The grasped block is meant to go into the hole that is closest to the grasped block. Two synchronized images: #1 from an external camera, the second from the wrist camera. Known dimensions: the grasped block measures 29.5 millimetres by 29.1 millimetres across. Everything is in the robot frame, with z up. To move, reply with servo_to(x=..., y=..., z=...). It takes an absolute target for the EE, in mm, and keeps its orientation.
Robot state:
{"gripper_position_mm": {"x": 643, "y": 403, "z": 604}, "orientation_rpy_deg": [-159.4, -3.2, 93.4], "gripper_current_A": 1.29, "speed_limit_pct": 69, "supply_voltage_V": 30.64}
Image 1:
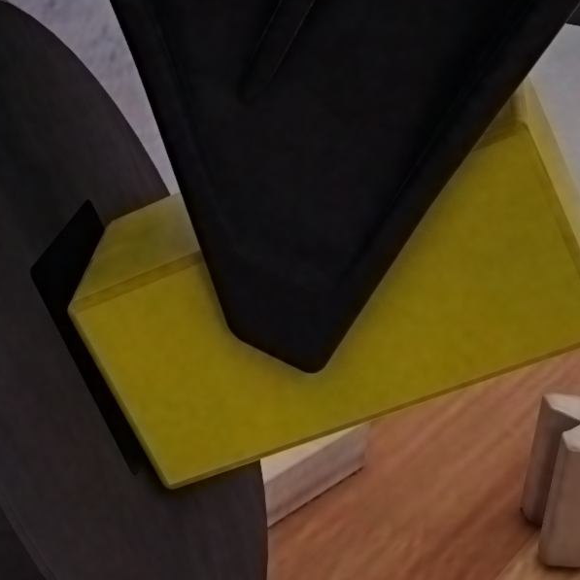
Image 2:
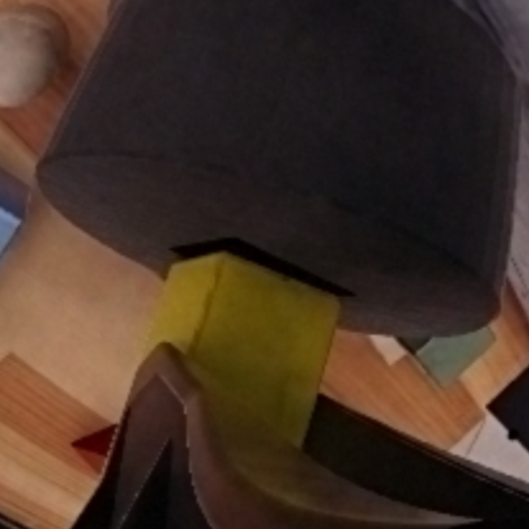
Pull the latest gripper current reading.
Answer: 1.29 A
